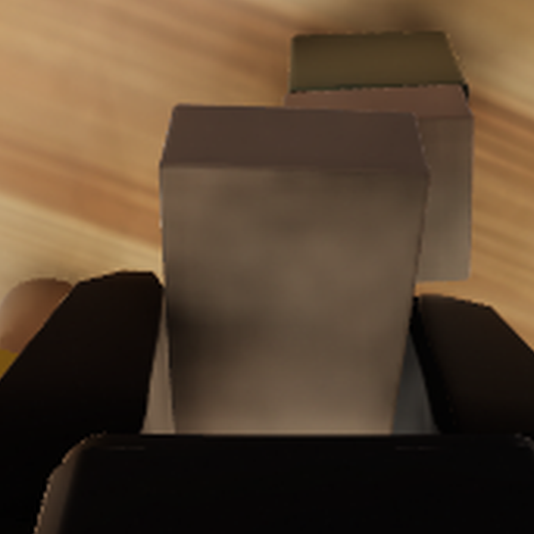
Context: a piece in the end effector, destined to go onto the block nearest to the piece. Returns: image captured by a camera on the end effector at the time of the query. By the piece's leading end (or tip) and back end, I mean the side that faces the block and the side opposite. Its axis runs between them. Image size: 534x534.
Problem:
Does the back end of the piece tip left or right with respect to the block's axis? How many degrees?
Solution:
Right, 0.5 degrees

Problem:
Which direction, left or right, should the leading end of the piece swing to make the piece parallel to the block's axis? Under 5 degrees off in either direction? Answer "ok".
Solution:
ok

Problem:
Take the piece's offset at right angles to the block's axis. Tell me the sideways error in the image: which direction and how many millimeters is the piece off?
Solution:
Left, 14.5 mm

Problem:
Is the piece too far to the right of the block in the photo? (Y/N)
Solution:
N

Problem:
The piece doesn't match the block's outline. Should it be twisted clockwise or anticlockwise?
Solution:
anticlockwise

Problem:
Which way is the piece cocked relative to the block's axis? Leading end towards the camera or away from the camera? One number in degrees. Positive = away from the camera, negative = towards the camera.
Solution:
-4.5

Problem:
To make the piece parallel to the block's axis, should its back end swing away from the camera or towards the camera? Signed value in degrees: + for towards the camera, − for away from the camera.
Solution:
+4.5

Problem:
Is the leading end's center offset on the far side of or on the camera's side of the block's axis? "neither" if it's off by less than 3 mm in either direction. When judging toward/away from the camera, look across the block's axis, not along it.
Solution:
neither

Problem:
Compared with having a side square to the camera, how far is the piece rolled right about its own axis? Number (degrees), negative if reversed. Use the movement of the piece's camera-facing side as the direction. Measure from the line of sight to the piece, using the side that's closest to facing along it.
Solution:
+1.7

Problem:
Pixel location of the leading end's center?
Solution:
(285, 305)

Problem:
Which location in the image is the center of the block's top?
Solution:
(381, 207)

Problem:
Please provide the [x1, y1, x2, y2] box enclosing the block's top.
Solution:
[279, 115, 477, 292]

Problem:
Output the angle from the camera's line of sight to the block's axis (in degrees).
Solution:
28.6 degrees

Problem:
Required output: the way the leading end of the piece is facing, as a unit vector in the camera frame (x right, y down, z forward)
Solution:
[-0.03, -0.59, 0.80]

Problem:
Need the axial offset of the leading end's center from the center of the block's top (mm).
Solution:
25.2 mm

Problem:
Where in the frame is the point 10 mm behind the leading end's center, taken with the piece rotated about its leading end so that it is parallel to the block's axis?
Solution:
(283, 350)

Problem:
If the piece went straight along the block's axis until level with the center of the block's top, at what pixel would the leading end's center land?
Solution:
(288, 214)
